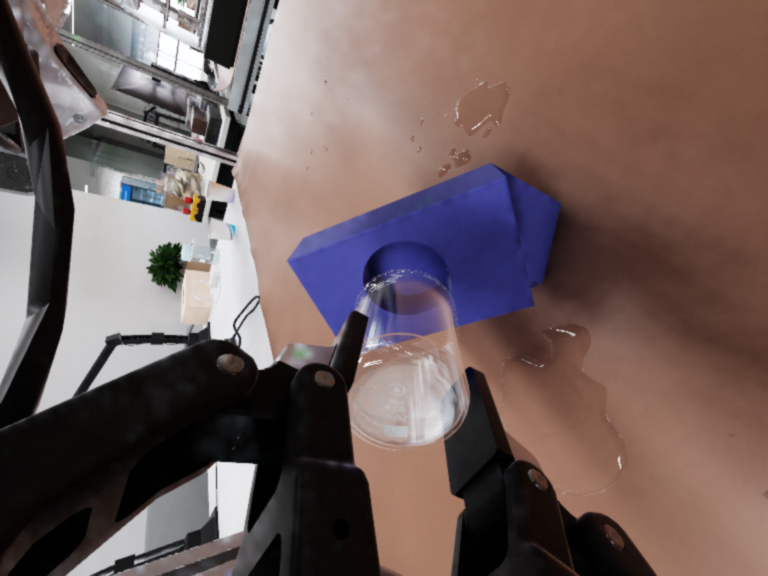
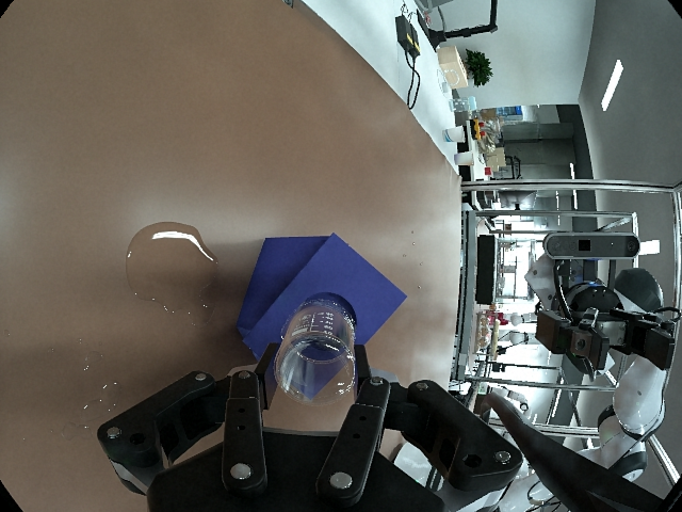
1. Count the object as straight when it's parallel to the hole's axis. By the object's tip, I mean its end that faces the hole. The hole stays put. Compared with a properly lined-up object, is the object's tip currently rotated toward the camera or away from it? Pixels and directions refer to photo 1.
The tip is rotated 9° away from the camera.

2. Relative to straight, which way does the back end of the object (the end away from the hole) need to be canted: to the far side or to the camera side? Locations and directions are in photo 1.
Far side
